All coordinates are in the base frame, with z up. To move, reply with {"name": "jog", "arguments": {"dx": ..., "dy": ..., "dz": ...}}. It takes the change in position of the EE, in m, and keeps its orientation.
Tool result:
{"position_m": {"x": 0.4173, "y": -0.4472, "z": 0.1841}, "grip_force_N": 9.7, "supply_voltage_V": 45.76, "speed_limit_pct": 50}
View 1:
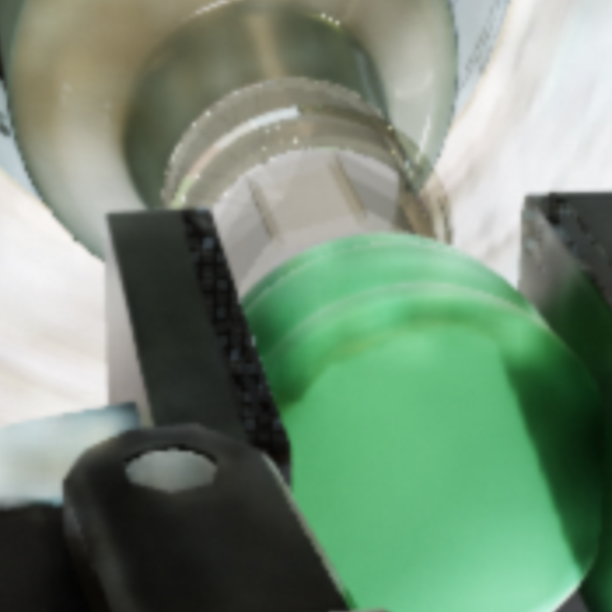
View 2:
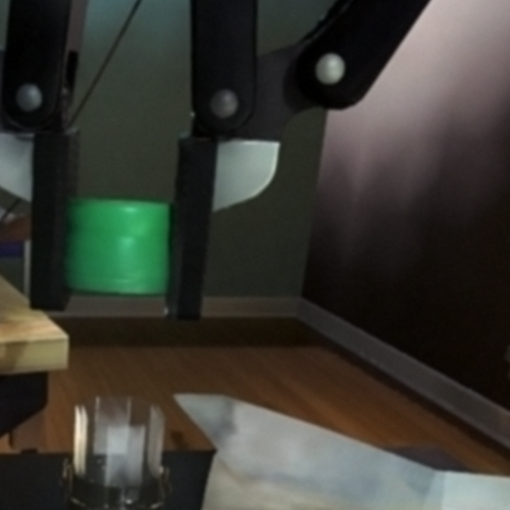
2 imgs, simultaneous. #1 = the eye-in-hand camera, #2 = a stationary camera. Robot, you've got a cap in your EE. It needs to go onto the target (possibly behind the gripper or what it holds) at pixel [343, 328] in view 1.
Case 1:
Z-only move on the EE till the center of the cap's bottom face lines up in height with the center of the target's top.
{"name": "jog", "arguments": {"dx": 0.0000, "dy": 0.0000, "dz": -0.0272}}

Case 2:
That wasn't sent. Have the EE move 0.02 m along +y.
{"name": "jog", "arguments": {"dx": 0.0000, "dy": 0.0200, "dz": 0.0000}}

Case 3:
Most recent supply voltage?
45.76 V
